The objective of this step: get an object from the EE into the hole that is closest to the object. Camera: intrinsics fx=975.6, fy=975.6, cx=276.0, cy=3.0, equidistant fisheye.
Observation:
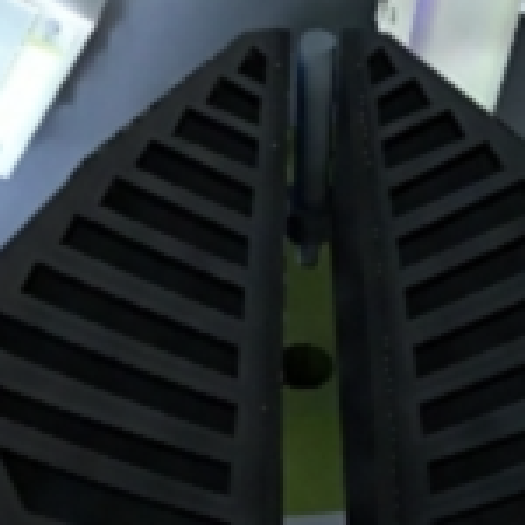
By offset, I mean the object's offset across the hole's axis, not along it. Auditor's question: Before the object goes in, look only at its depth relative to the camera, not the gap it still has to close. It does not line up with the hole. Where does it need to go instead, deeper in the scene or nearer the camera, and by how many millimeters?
Deeper in the scene, 7 mm
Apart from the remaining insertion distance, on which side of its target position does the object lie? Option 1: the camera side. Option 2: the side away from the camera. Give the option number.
1
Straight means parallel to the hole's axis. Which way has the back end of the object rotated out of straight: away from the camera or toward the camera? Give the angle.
Toward the camera, 6°
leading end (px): x=307, y=258
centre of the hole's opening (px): x=304, y=365
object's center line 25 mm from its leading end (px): x=318, y=69
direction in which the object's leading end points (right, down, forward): [-0.02, 0.84, 0.54]
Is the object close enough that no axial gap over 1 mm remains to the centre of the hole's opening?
no
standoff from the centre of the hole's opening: 25 mm
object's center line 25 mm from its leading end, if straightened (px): x=317, y=53
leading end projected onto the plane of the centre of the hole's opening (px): x=300, y=406
